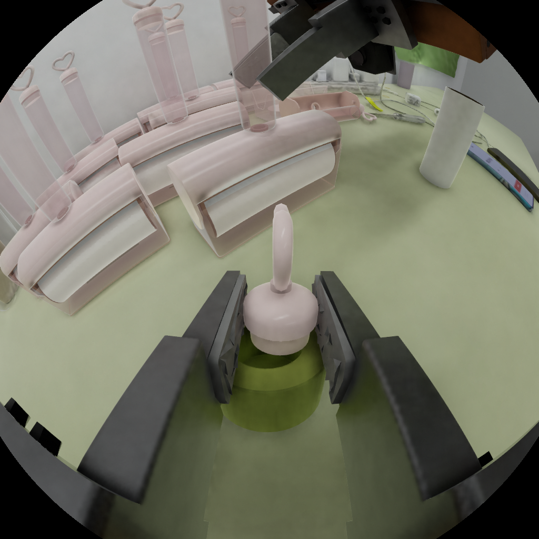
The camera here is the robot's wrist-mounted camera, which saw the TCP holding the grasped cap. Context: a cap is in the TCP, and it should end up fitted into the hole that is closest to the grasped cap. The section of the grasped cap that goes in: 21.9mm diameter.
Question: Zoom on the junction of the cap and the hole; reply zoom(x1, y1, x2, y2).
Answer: zoom(180, 160, 440, 420)
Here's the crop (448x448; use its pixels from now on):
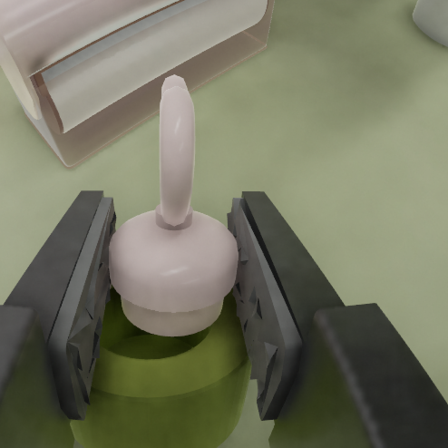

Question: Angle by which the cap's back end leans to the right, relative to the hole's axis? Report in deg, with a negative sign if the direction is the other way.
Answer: 0

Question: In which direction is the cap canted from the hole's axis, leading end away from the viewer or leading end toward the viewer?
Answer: away

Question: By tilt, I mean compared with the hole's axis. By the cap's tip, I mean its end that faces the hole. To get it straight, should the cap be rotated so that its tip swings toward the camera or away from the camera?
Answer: Toward the camera

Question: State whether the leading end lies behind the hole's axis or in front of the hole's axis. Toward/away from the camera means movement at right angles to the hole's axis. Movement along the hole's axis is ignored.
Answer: behind

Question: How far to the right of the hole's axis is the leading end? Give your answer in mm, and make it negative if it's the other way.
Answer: 4.2

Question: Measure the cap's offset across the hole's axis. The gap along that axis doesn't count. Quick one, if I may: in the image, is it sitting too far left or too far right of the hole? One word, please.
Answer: right
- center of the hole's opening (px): (149, 315)
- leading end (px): (172, 301)
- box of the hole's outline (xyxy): [85, 280, 213, 359]
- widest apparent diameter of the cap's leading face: 101 px
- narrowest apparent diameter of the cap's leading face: 64 px
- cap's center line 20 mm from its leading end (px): (174, 203)
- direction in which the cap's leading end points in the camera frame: [0.01, 0.92, 0.39]
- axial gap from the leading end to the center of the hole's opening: 1.2 mm
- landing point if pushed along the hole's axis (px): (172, 306)
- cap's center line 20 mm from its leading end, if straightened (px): (173, 200)
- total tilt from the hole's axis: 4°
